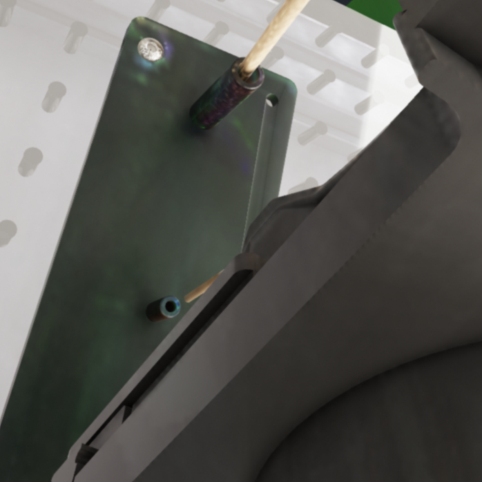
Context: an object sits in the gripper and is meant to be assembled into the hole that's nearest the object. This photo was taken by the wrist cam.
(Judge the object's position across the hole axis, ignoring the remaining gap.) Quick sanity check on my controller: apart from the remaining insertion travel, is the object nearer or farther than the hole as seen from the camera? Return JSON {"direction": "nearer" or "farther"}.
{"direction": "farther"}
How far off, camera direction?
4.6 mm too far from the camera.
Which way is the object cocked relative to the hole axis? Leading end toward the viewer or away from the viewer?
toward
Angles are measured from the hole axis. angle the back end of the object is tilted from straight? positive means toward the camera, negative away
-9°
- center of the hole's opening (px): (170, 306)
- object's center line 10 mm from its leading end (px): (202, 288)
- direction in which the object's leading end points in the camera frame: [-0.53, 0.45, 0.71]
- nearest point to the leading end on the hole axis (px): (173, 305)
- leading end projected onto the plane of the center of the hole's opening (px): (184, 299)
